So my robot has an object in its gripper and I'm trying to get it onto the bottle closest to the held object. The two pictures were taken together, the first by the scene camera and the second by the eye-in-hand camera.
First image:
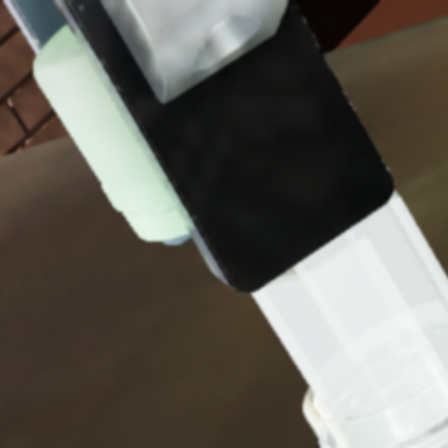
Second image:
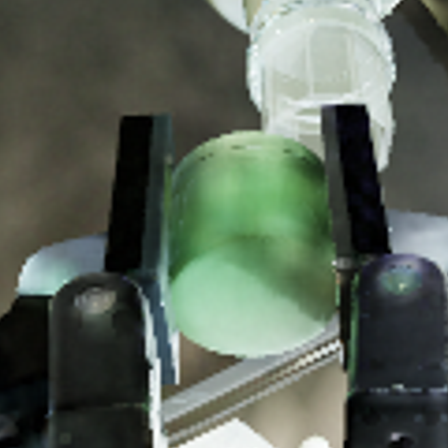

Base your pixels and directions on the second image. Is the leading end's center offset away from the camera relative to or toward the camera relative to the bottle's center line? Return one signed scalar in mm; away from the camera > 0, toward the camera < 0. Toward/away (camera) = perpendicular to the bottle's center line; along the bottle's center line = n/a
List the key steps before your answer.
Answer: The second image: leading end at (250,195), bottle at (328,144)
The first image: leading end at (230,177), bottle at (317,233)
Let g be the gap along the axis, d the offset away from the second image's camera, and s the offset to the right in the second image
s ≈ -12.2 mm
In the second image it looks 6.4 mm out along the axis: 0.63 g + 0.78 d + 0.04 s = 6.4
In the first image it looks 10.6 mm out along the axis: 0.94 g - 0.06 d - 0.32 s = 10.6
Solving: g = 7.3 mm, d = 2.9 mm
Answer: +2.9
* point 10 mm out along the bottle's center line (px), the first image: (272,159)
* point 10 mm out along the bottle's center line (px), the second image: (332,186)
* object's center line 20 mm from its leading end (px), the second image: (252,286)
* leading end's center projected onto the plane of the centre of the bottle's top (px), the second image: (250,164)
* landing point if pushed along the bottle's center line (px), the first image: (262,229)
